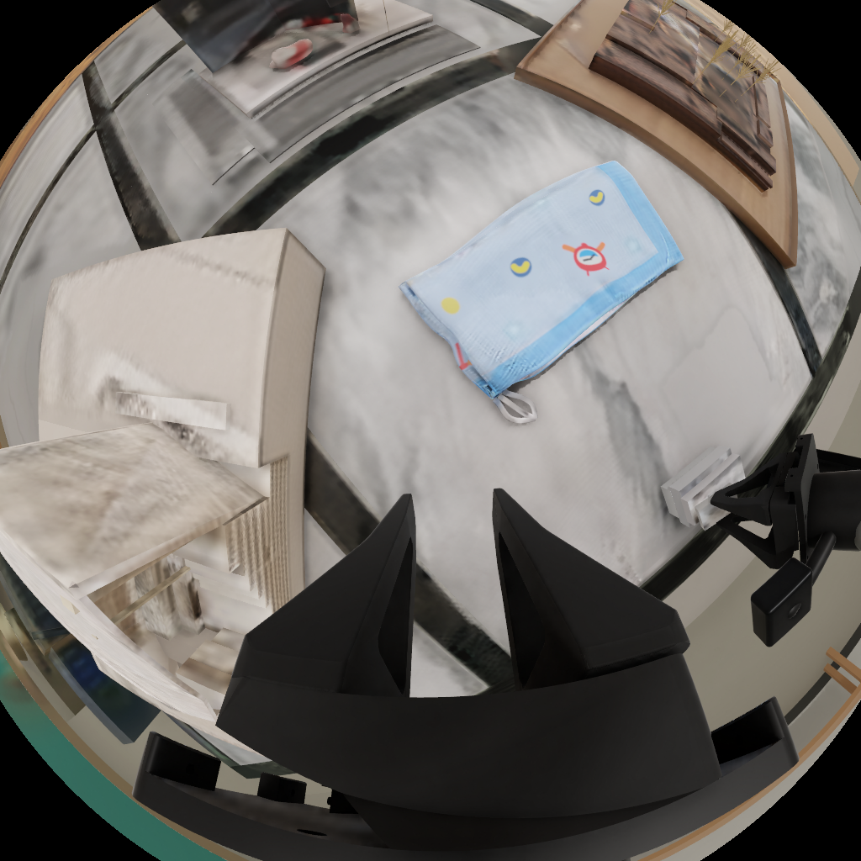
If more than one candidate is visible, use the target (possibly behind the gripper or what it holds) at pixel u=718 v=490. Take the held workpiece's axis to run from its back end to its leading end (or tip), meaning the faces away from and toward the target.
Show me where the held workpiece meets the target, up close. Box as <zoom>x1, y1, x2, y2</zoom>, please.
<zoom>610, 410, 790, 590</zoom>
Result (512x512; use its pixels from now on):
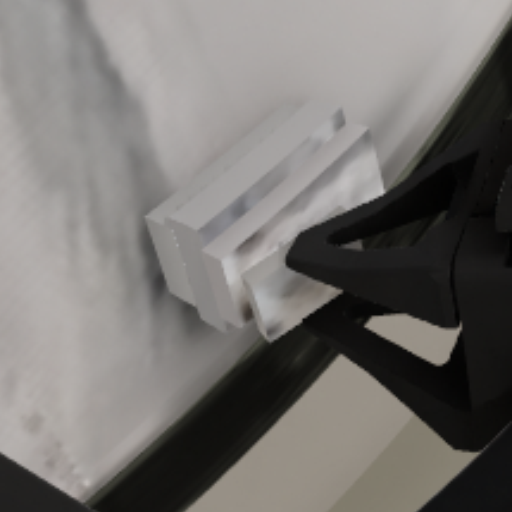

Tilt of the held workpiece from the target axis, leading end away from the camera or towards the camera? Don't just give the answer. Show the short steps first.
Leading end at [300, 268]
10 mm back along its center line: [313, 281]
If it were straight, that would be at [319, 277]
The difference has a component of 3.1 px towards the camera
At about 1.82 px/mm, that's 3.1 / 1.82 = 1.7 mm
Its back end leans asin(1.7 / 10) = 10° that way, so its leading end points away from the camera
Answer: away

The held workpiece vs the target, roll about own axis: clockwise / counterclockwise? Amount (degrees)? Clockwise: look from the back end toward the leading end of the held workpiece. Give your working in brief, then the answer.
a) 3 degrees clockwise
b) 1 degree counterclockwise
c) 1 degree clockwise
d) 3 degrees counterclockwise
Across its leading end, its midline runs from [250, 303] to [348, 234]
Matched to the target, that would run from [249, 300] to [349, 237]
So it's rolled about 3° counterclockwise
Answer: d

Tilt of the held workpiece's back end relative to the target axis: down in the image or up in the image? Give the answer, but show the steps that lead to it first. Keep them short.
Leading end at [300, 268]
10 mm back along its center line: [313, 281]
If it were straight, that would be at [319, 277]
The difference has a component of 5.9 px down in the image
At about 3.16 px/mm, that's 5.9 / 3.16 = 1.9 mm
Its back end leans asin(1.9 / 10) = 11° that way, so its leading end points up in the image
Answer: down

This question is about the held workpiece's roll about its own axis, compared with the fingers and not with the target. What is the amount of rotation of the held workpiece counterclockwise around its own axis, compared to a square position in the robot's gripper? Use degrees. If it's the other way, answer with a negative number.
1

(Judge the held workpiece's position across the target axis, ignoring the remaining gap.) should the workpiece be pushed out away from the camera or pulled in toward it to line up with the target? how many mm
pushed out away from the camera, 4.4 mm

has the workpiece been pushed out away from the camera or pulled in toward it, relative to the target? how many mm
pulled in toward the camera, 4.4 mm

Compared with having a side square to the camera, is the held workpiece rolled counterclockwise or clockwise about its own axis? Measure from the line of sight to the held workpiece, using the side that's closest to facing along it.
clockwise
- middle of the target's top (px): [309, 227]
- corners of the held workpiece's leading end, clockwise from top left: [240, 274], [340, 204], [356, 262], [259, 330]
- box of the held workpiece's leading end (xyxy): [240, 204, 356, 330]
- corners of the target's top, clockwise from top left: [220, 260], [369, 126], [385, 196], [239, 329]
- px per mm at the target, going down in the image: 3.0
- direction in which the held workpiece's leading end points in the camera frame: [0.26, -0.22, 0.94]
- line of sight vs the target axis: 48 degrees
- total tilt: 15 degrees
